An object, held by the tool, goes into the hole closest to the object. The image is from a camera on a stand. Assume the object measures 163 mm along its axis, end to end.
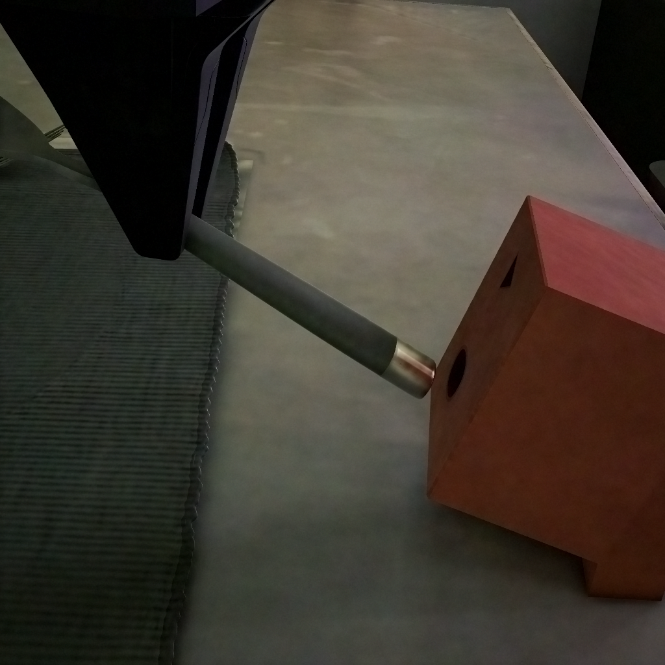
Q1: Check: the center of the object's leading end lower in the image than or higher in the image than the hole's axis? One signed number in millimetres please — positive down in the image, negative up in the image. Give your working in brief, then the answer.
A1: Leading end at [427, 380], hole at [456, 373]
Gap along the axis ≈ 6.4 mm
Pushed straight in, it lands at [450, 389]
Its miss has a component of 17.5 px down in the image
Scale that way ≈ 3.83 px/mm
Offset = 17.5 / 3.83 = 4.6 mm
Final answer: +4.6

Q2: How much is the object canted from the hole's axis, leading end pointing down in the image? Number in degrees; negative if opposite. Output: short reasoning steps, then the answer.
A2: Leading end at [427, 380]
50 mm back along its center line: [260, 286]
If it were straight, that would be at [248, 310]
The difference has a component of 26.4 px up in the image
At about 3.93 px/mm, that's 26.4 / 3.93 = 6.7 mm
Its tail end leans asin(6.7 / 50) = 8° that way, so its leading end points down in the image
Final answer: +8

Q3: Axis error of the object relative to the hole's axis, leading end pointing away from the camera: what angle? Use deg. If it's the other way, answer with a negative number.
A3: +4
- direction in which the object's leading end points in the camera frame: [0.86, 0.49, 0.14]
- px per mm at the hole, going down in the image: 3.8
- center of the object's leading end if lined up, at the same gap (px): [434, 364]
